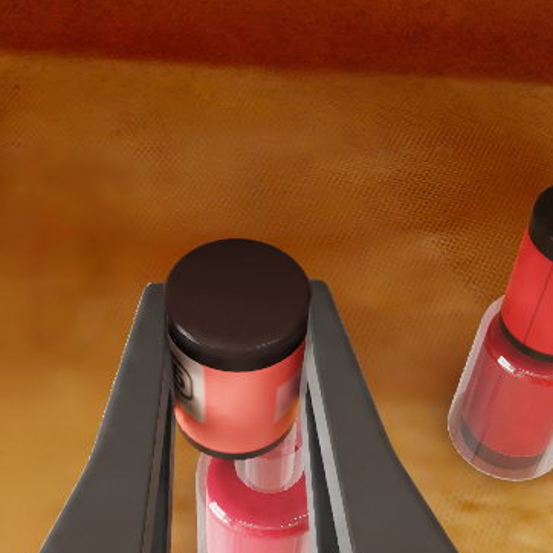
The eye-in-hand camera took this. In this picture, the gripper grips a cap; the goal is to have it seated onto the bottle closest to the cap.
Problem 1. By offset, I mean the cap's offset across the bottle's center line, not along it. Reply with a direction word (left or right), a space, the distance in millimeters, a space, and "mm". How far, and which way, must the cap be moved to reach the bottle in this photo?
right 6 mm

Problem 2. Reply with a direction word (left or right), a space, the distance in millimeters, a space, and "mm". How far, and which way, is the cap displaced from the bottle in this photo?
left 6 mm

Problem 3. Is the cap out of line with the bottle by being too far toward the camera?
No

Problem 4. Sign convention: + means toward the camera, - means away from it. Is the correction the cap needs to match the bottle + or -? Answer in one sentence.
The correction is +.

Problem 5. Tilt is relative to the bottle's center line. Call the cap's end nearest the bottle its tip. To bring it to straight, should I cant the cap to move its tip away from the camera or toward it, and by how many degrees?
Tip toward the camera, 4°

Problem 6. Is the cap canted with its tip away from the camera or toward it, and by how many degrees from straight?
Tip away from the camera, 4°
